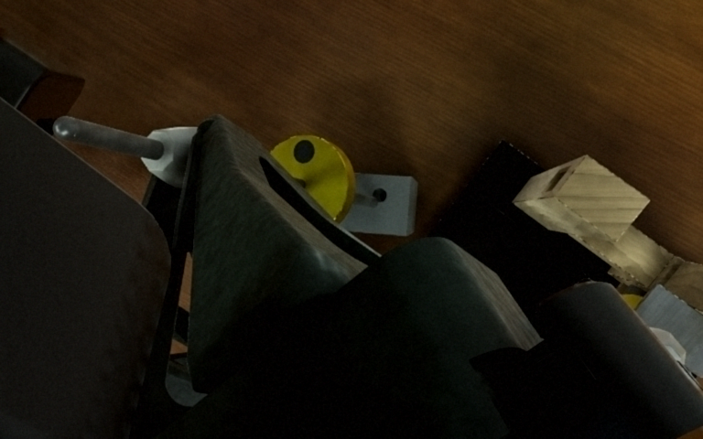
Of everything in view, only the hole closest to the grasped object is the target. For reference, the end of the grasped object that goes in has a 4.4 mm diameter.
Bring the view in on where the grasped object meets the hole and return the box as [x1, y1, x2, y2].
[330, 170, 430, 270]
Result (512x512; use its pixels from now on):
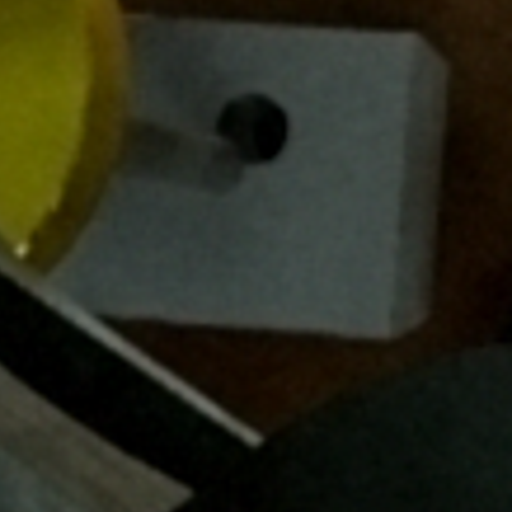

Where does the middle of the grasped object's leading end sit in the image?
[233, 172]

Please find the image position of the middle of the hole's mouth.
[252, 129]

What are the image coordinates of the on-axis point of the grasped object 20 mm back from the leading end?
[135, 148]

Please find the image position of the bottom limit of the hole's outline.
[252, 166]

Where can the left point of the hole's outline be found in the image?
[215, 129]

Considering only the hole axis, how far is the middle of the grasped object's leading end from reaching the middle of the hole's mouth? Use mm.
Unclear when looking along the axis: about 0 to 6 mm. A side view would settle it.

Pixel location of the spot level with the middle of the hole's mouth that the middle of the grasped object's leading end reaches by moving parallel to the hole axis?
[236, 172]

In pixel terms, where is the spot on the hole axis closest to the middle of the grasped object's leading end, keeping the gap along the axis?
[249, 128]

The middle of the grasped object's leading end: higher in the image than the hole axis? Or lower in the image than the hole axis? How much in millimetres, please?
3.3 mm lower

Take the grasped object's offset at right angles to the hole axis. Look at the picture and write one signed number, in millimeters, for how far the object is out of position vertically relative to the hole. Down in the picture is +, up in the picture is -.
+3.3 mm

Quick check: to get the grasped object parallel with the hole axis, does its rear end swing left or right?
Right

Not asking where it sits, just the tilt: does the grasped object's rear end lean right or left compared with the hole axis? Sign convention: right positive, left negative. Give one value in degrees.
-13

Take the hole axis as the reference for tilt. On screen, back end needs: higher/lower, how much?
Lower, 4°

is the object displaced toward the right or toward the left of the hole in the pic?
toward the left

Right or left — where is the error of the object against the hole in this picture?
Left
